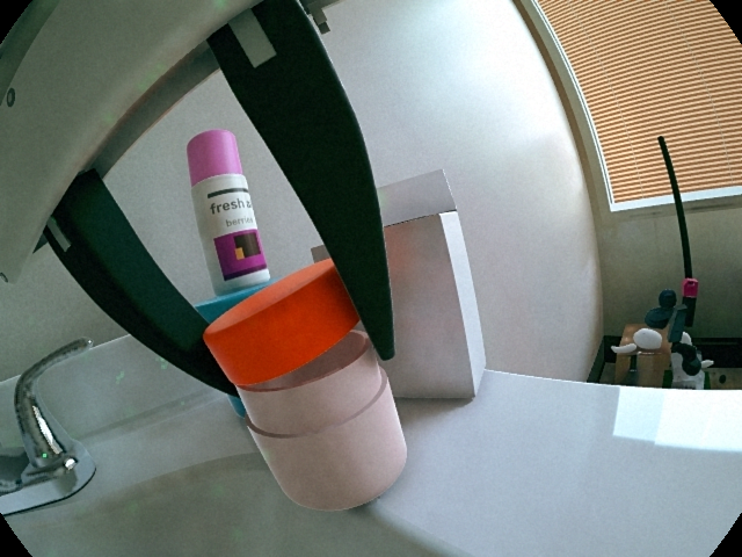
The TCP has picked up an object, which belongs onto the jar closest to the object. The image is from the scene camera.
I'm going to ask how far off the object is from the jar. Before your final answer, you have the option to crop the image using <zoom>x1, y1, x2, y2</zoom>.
<zoom>170, 210, 450, 490</zoom>
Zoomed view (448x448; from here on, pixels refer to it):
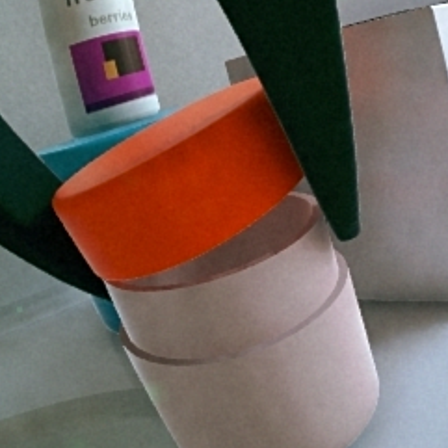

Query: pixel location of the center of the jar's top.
x=209, y=234

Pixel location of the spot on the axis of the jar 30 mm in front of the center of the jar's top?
x=167, y=101

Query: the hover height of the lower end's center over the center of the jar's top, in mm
7

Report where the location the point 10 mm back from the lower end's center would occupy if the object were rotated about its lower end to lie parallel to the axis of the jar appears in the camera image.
x=186, y=159

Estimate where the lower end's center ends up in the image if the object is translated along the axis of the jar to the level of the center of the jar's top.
x=210, y=232

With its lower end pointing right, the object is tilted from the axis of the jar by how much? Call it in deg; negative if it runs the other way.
11.9

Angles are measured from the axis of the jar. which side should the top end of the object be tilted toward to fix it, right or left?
right

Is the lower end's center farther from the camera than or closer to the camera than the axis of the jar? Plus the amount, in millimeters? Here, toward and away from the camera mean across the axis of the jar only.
1 mm farther

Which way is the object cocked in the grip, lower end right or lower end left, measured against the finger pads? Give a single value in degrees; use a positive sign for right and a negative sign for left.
-0.1

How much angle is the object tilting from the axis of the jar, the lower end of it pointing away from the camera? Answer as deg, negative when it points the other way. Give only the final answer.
2.1

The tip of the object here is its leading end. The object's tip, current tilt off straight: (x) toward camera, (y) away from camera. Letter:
y
